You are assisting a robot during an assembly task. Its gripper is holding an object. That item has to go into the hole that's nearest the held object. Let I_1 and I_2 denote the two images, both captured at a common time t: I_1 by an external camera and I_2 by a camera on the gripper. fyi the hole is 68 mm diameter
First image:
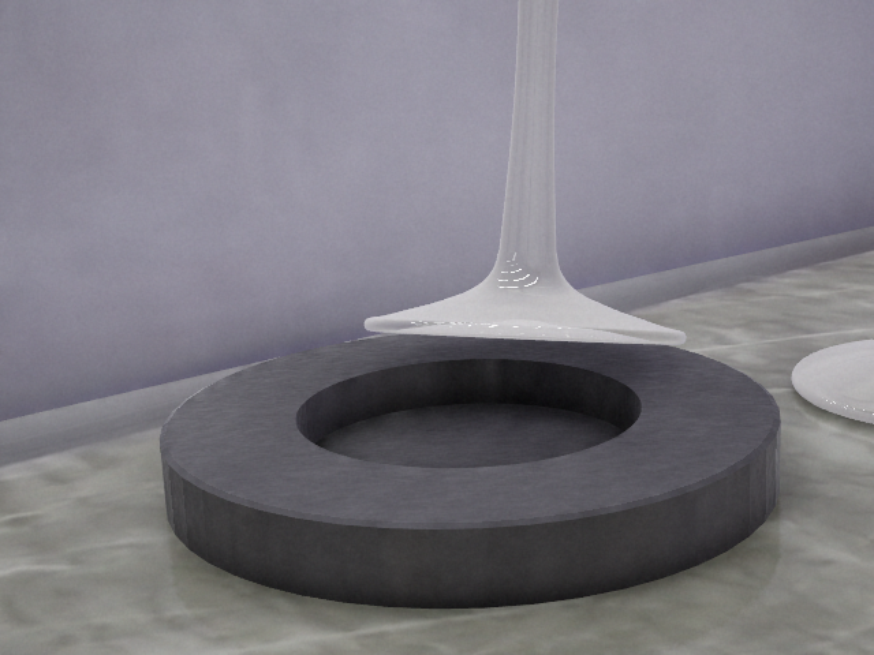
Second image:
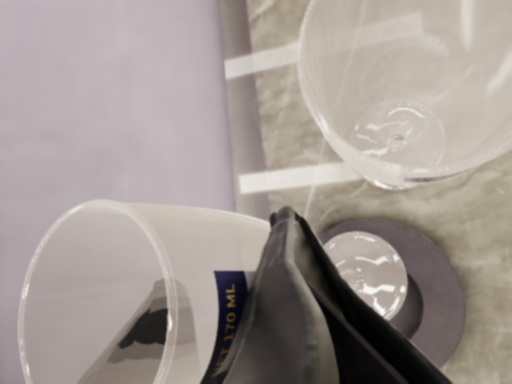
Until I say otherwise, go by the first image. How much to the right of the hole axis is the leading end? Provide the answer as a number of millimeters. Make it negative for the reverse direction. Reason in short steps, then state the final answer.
Leading end at [523, 338], hole at [468, 407]
Gap along the axis ≈ 8.7 mm
Pushed straight in, it lands at [525, 378]
Its miss has a component of 58.1 px to the right
Scale that way ≈ 4.93 px/mm
Offset = 58.1 / 4.93 = 11.8 mm
Answer: +11.8

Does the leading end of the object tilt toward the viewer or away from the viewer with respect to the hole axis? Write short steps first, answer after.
If it were straight, the object would be seen about 74° from end-on
It's seen about 89° from end-on
Its rear end leans 89 - 74 = 15° away from the viewer, so its leading end points toward the viewer
Answer: toward

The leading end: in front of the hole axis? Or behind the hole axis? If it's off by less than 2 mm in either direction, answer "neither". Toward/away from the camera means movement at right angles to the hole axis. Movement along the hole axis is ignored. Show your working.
The first image: leading end at [523, 338], hole at [468, 407]
The second image: leading end at [357, 278], hole at [372, 303]
Let g be the gap along the axis, d the offset away from the first image's camera, and s the offset to the right in the first image
s ≈ 11.8 mm
In the first image it looks 13.9 mm out along the axis: 0.95 g + 0.31 d - 0.01 s = 13.9
In the second image it looks -11.6 mm across the axis (right is positive): -0.9 d + 0.43 s = -11.6
Solving: g = 8.7 mm, d = 18.5 mm
Answer: behind

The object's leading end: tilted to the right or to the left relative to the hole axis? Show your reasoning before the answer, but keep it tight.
Leading end at [523, 338]
50 mm back along its center line: [535, 97]
If it were straight, that would be at [516, 96]
The difference has a component of 20.3 px to the right
At about 4.93 px/mm, that's 20.3 / 4.93 = 4.1 mm
Its rear end leans asin(4.1 / 50) = 5° that way, so its leading end points to the left
Answer: left

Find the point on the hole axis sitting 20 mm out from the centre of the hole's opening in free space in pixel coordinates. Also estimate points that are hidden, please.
[463, 309]

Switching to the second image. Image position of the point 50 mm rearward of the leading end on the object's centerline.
[336, 281]

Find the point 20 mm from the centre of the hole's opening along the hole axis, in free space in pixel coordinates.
[371, 313]

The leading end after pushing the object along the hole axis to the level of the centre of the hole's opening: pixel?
[358, 275]
